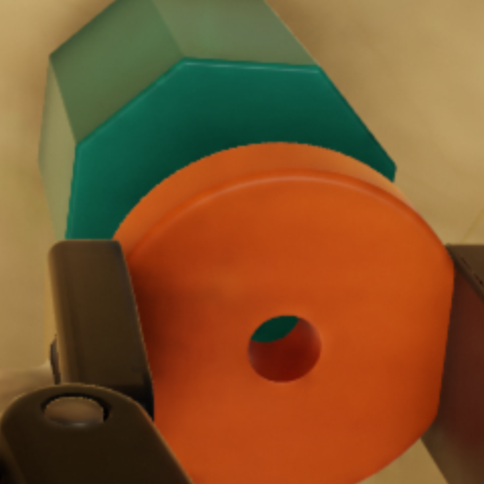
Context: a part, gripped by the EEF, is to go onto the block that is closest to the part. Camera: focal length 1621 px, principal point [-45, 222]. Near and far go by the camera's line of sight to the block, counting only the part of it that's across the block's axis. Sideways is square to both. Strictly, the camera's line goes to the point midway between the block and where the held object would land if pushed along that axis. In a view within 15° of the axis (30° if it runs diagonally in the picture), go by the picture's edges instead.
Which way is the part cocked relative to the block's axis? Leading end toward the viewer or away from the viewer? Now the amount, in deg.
away, 1.9°

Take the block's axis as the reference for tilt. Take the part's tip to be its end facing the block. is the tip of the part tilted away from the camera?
yes

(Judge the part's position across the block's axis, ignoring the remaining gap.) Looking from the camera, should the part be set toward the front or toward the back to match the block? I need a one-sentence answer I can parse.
It should be set toward the front.

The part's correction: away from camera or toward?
Toward the camera.
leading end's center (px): [265, 306]
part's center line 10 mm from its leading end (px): [283, 346]
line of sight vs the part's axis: 25.9°
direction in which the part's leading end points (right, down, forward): [-0.01, -0.35, 0.94]

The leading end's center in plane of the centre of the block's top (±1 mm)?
no
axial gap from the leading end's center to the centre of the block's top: 17.7 mm
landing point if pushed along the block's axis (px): [233, 242]
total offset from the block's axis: 3.0 mm
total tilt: 1.9°
